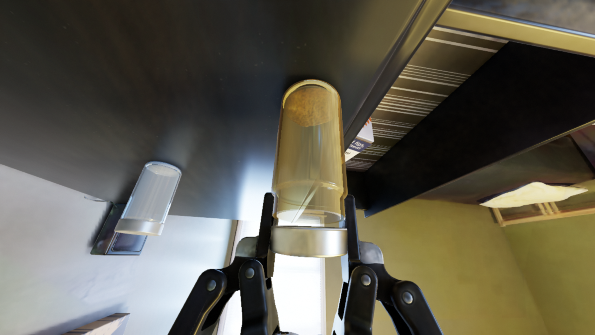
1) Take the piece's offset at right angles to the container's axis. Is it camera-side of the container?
No.

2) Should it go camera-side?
Yes.

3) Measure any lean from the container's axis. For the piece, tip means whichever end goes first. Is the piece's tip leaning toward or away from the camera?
It's leaning toward the camera.

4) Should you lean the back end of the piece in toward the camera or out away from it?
toward

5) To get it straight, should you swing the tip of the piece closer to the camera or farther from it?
farther
